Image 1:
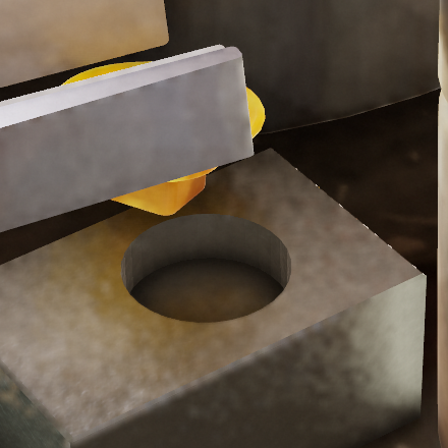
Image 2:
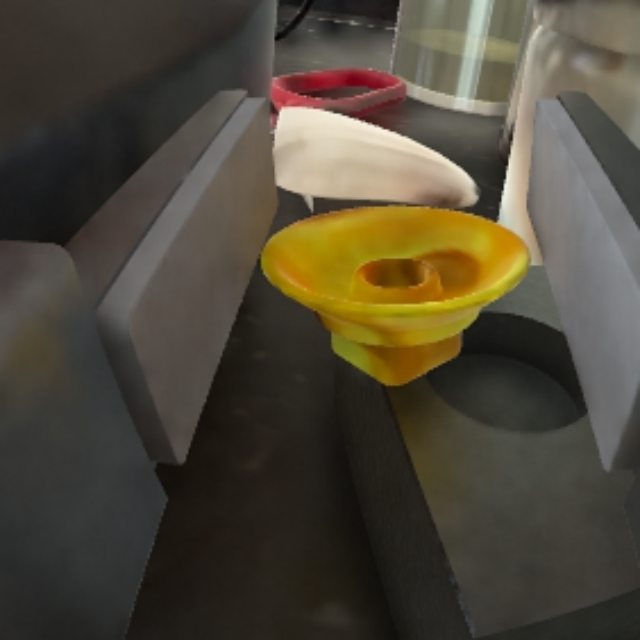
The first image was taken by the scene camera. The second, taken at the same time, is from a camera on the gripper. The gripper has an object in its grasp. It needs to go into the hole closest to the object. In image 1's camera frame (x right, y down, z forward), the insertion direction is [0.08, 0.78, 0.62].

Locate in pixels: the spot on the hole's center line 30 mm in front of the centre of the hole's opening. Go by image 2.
(559, 199)
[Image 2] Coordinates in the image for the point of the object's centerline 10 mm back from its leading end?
(395, 292)
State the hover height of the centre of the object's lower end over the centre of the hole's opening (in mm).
4
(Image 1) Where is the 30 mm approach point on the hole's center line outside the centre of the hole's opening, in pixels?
(201, 127)
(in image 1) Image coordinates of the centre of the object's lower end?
(152, 191)
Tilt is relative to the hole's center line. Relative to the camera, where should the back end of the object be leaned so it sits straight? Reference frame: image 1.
Toward the camera
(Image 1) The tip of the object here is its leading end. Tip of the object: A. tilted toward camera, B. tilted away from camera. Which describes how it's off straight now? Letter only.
A
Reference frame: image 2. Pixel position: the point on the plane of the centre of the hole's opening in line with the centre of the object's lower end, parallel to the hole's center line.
(393, 369)
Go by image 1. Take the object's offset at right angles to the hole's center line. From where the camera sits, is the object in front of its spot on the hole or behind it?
behind
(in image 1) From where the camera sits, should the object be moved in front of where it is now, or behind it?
in front
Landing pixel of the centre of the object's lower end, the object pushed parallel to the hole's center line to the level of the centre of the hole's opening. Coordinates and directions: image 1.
(153, 207)
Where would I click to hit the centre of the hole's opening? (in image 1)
(205, 266)
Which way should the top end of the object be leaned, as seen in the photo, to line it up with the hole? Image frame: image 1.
Left
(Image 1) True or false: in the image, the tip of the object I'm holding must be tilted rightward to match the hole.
True
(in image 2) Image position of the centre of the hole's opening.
(511, 365)
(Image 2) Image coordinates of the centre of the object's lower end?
(396, 351)
